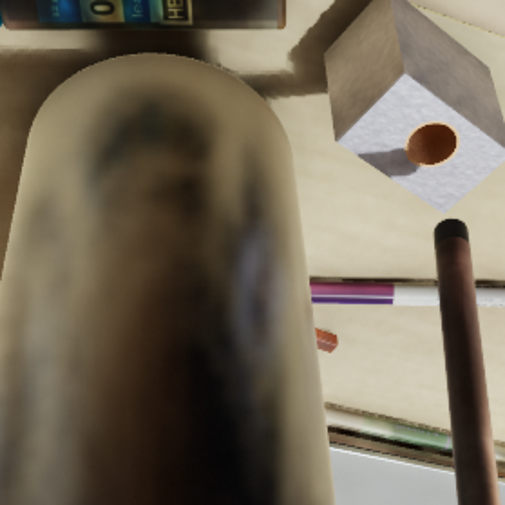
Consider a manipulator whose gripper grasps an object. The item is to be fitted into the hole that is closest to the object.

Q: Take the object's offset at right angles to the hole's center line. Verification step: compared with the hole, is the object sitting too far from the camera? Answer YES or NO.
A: YES
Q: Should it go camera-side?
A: Yes.
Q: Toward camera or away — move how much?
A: 4 mm toward the camera.
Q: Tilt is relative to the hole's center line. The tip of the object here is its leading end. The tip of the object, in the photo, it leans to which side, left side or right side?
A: right
